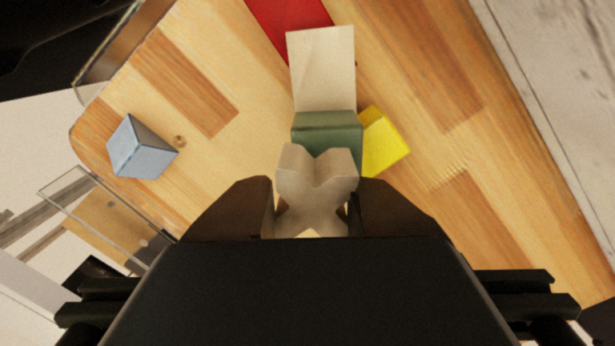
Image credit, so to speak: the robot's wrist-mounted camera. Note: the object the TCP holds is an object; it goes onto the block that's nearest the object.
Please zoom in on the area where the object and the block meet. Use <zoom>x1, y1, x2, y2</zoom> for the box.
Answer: <zoom>220, 80, 420, 280</zoom>
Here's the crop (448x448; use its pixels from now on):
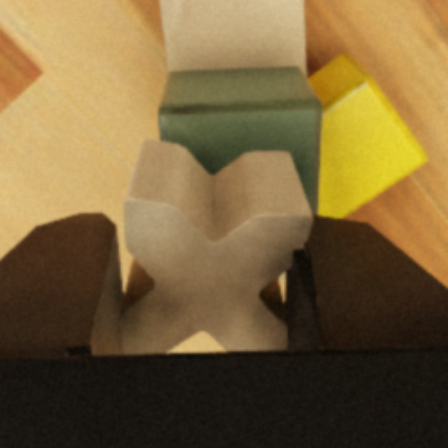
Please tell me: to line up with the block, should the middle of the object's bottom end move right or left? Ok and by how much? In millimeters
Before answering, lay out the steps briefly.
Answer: Leading end at (208, 213), block at (241, 183)
Gap along the axis ≈ 9.8 mm
Pushed straight on, it lands at (207, 190)
Its miss has a component of 34.3 px left
Scale that way ≈ 5.48 px/mm
Offset = 34.3 / 5.48 = 6.3 mm
Final answer: right, 6.3 mm
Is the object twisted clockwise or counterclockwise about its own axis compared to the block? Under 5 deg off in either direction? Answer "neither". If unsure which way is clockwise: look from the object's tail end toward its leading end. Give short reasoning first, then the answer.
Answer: Across its leading end, its midline runs from (135, 206) to (279, 219)
Matched to the block, that would run from (136, 215) to (280, 210)
So it's rolled about 8° clockwise
Final answer: clockwise
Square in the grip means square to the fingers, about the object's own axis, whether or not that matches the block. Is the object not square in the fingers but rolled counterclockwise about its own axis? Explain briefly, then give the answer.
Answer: Across its leading end, its midline runs from (135, 206) to (279, 219)
Square in the fingers, that would run from (136, 214) to (280, 211)
So it's rolled about 8° clockwise
Final answer: no
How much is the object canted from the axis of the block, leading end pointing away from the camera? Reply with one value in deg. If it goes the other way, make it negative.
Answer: 0
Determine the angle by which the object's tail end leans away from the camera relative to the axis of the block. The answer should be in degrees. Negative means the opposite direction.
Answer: 0
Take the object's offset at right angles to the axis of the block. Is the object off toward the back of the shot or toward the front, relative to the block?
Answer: Toward the back
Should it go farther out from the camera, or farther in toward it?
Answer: Farther in toward the camera, 0.8 mm.
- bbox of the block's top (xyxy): [156, 100, 324, 257]
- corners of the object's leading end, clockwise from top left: (140, 136), (291, 151), (269, 282), (131, 269)
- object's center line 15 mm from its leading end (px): (208, 255)
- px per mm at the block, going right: 5.5
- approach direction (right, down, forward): [0.00, -0.42, 0.91]
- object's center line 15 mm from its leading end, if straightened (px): (209, 256)
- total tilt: 0 deg
